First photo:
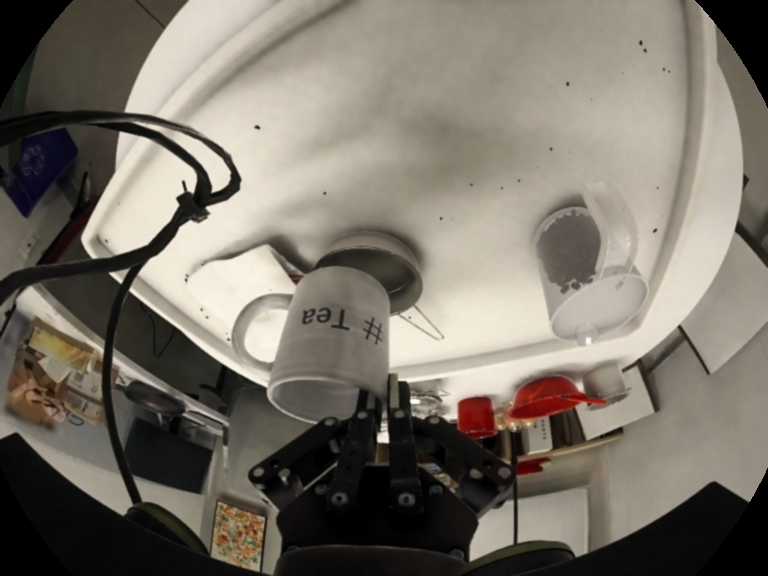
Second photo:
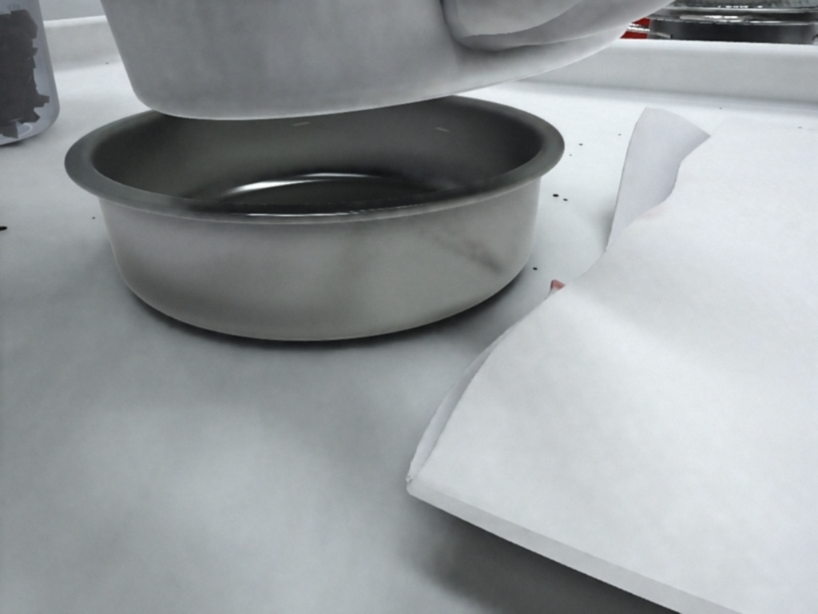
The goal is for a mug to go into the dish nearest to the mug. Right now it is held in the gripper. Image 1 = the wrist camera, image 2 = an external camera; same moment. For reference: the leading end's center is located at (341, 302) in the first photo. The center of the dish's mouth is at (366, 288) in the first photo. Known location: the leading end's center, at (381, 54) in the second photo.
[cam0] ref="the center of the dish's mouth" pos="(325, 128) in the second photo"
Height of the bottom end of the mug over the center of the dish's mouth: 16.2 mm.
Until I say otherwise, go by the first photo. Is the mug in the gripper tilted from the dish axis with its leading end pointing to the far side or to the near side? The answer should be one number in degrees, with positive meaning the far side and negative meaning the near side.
+7.6

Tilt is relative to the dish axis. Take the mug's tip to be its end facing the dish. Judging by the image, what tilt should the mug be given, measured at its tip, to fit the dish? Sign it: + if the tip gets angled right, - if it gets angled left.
1.6°

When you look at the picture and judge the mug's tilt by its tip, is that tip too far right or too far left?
The tip is too far left.

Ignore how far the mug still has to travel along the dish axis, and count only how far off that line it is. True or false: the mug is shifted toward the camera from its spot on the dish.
False

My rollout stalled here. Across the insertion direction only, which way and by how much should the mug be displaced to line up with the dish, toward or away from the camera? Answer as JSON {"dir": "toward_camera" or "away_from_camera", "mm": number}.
{"dir": "toward_camera", "mm": 4.2}

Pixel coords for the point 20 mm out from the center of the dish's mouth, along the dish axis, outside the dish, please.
(364, 306)

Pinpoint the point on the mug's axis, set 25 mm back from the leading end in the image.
(338, 325)

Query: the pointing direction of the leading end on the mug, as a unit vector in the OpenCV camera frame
[0.01, -0.69, 0.72]

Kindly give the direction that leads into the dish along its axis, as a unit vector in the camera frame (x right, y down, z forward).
[0.06, -0.78, 0.63]

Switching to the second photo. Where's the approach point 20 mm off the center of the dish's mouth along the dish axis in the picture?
(318, 23)

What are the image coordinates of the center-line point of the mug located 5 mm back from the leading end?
(377, 22)

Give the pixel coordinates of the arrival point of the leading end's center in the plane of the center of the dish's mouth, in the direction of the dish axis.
(383, 147)

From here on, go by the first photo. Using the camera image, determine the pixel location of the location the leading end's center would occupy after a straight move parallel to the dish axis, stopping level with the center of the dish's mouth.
(344, 287)
